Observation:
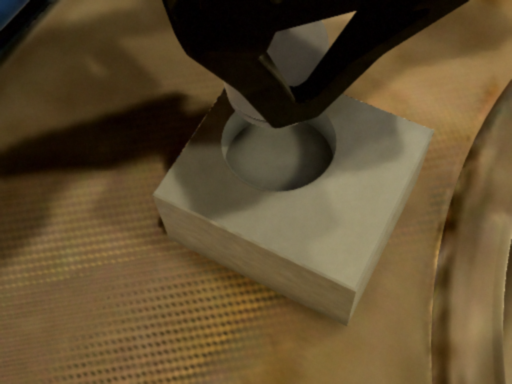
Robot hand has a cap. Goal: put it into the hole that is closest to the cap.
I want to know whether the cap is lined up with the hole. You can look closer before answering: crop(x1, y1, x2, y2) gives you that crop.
crop(130, 0, 420, 290)
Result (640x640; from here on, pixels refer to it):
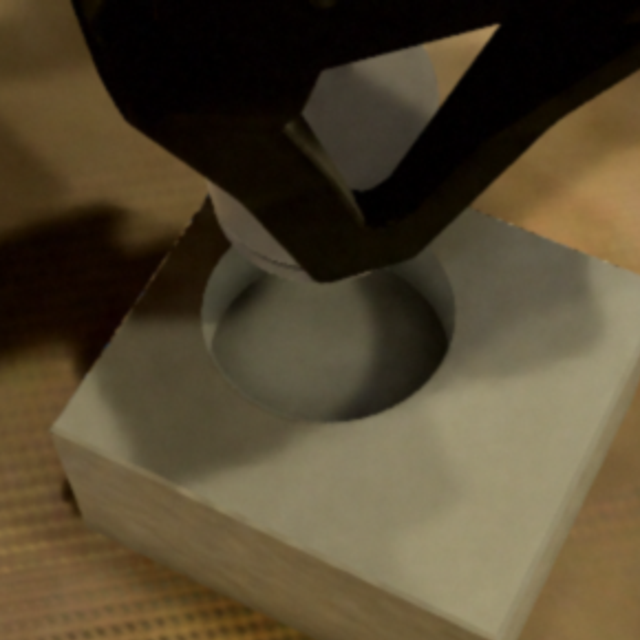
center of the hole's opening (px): [328, 310]
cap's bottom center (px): [323, 186]
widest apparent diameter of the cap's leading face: 223 px
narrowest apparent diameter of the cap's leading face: 189 px
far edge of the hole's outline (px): [325, 207]
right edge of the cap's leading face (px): [435, 179]
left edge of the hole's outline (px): [201, 314]
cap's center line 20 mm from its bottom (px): [314, 98]
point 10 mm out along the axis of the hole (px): [327, 270]
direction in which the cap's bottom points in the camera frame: [0.09, 0.40, 0.91]
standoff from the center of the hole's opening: 11 mm
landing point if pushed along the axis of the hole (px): [325, 230]
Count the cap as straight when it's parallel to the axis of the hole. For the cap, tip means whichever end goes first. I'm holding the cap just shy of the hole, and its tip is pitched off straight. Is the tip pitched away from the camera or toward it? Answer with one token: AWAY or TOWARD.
AWAY
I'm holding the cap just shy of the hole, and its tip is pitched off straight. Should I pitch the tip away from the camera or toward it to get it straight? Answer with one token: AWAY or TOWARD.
TOWARD
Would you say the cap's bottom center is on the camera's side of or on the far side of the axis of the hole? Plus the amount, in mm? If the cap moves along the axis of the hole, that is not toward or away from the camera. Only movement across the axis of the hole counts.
far side, 13 mm
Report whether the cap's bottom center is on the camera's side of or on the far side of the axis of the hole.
far side
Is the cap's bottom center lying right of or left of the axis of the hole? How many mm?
0 mm
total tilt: 5°
